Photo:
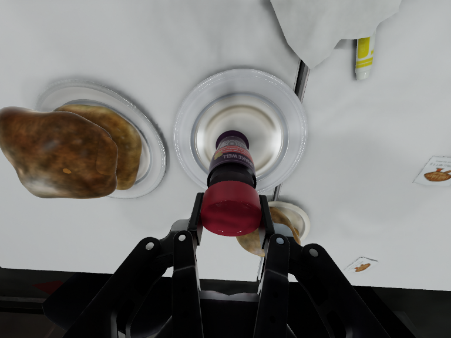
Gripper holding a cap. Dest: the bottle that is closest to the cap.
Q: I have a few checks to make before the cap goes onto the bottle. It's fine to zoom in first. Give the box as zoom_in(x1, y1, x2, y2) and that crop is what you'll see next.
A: zoom_in(190, 150, 290, 250)
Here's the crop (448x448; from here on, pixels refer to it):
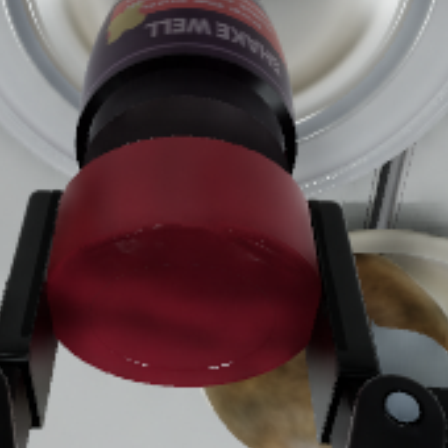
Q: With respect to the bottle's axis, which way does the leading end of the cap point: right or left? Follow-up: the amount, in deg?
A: Left, 1 degree
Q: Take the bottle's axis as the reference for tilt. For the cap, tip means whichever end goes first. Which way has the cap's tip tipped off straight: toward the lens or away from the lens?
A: Toward the lens, by 9°.
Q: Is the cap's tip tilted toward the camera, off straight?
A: Yes.
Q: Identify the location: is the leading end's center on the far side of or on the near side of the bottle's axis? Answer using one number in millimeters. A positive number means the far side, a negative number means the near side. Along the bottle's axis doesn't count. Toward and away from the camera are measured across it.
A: 5
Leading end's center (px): [182, 226]
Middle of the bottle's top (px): [184, 185]
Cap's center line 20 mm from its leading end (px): [182, 316]
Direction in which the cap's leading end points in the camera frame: [0.03, -0.63, 0.78]
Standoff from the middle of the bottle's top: 7 mm
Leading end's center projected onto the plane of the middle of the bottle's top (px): [183, 205]
